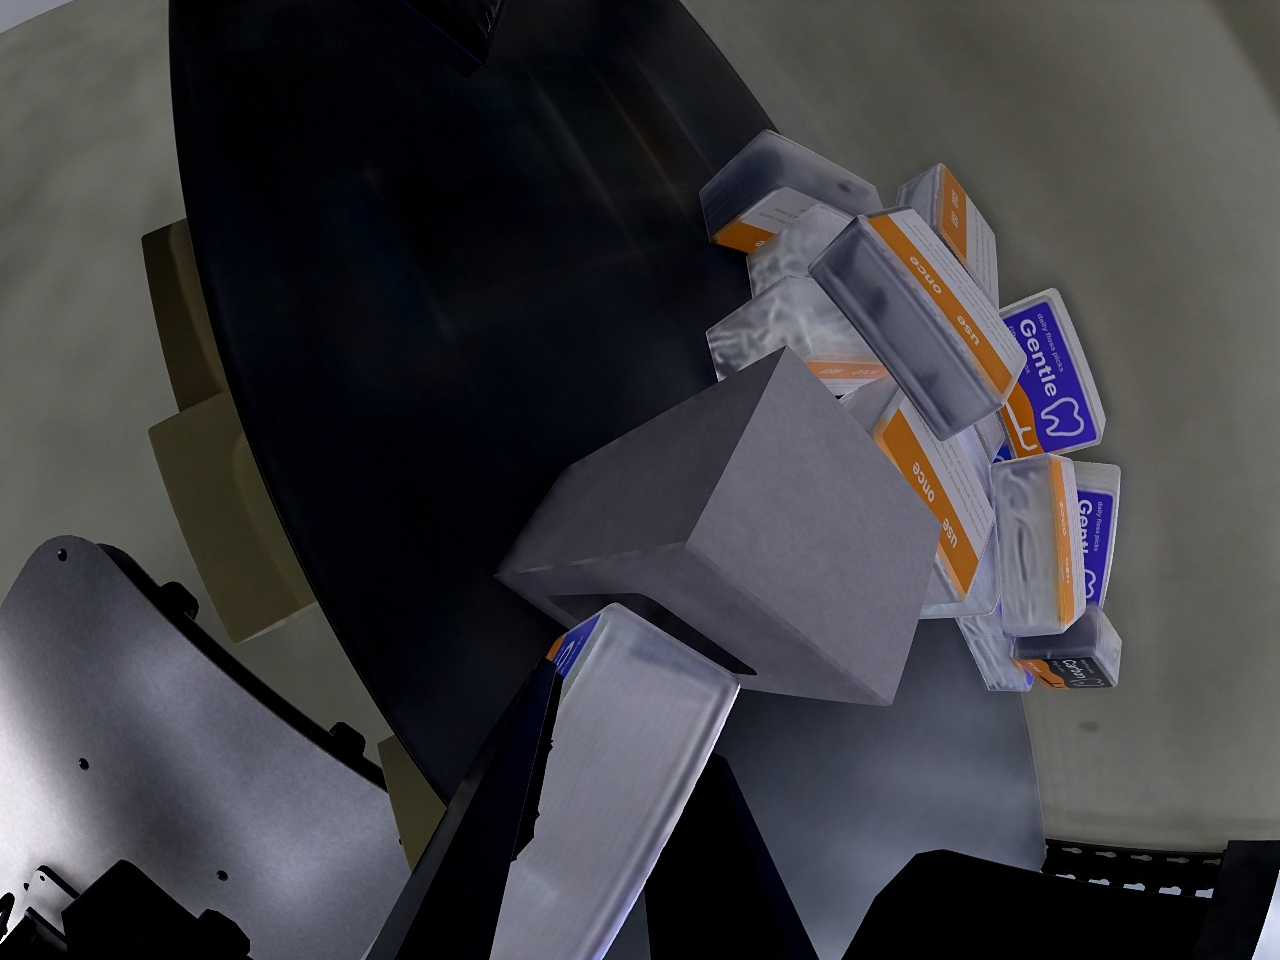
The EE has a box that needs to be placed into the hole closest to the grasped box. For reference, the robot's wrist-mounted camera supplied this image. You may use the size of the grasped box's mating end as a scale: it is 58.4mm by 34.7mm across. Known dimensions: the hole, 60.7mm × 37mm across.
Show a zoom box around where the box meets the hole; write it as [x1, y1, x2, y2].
[330, 450, 840, 960]
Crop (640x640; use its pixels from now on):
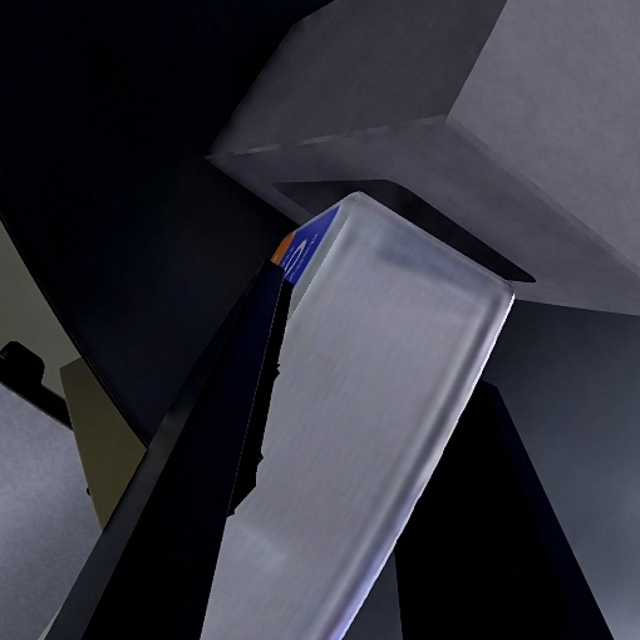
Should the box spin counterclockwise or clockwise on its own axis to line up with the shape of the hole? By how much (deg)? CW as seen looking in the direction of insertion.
14.0 deg clockwise
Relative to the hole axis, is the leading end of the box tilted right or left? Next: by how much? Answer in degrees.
0.7 deg left
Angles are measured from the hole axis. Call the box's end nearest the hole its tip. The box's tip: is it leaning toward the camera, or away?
away
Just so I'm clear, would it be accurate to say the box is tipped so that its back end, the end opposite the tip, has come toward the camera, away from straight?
Yes
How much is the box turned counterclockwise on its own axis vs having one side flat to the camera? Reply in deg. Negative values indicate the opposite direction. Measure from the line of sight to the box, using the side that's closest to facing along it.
-14.1
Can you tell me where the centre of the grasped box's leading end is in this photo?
[389, 251]
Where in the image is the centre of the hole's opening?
[387, 229]
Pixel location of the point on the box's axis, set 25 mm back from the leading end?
[331, 360]
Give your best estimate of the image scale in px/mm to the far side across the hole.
1.1
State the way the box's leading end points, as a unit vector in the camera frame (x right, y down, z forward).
[0.45, -0.74, 0.50]
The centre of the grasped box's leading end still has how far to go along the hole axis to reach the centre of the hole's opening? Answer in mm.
4 mm
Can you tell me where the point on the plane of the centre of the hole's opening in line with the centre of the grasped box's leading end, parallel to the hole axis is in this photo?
[399, 233]
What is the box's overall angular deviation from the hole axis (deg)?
3.7
